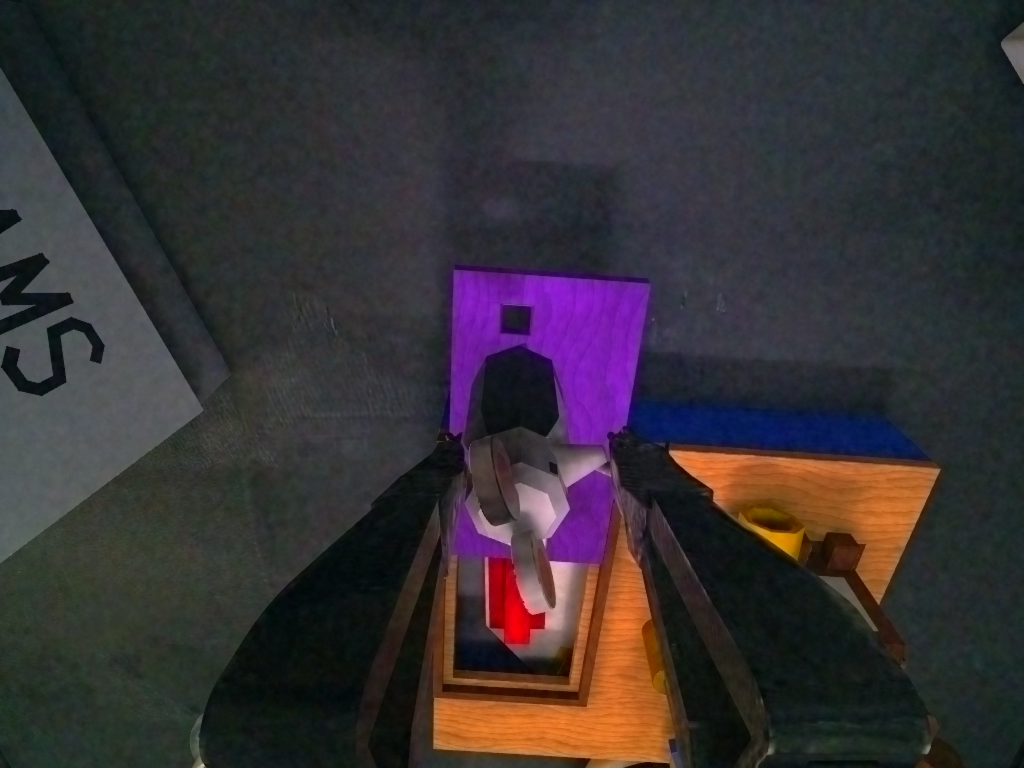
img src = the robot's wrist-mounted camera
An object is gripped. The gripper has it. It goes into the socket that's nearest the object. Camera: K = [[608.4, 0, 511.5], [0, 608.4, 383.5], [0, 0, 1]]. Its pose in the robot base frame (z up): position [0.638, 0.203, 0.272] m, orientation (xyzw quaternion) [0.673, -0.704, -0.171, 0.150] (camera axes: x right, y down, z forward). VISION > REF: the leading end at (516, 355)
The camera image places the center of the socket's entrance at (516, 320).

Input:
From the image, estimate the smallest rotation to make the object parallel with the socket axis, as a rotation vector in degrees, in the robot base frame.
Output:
[-1, 1, 0]
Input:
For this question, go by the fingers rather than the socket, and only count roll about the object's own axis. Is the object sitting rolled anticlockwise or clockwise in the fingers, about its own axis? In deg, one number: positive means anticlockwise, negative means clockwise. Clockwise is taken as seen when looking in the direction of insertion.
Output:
18
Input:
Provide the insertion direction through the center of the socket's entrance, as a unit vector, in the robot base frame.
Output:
[0.00, 0.00, -1.00]
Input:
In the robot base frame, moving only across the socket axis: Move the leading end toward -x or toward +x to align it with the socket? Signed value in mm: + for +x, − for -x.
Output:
4
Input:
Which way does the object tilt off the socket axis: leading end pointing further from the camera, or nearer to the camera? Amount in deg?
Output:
nearer, 1°
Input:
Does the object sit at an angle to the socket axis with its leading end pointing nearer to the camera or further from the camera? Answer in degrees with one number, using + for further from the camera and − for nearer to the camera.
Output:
-1
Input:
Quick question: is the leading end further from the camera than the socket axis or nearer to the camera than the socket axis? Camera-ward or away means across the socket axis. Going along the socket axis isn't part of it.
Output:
further
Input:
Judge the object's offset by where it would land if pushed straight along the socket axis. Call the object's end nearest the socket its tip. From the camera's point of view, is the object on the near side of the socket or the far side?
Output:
The far side.
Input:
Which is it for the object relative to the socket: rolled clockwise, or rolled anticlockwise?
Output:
anticlockwise
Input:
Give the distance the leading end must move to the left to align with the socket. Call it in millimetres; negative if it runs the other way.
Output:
0
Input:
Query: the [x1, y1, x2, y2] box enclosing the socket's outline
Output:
[500, 304, 533, 335]
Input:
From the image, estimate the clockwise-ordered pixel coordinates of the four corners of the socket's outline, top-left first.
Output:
(502, 304), (533, 306), (530, 335), (500, 333)
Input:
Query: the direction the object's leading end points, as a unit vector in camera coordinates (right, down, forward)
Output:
[0.01, -0.45, 0.89]
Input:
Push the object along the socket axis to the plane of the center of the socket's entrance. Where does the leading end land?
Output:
(517, 329)
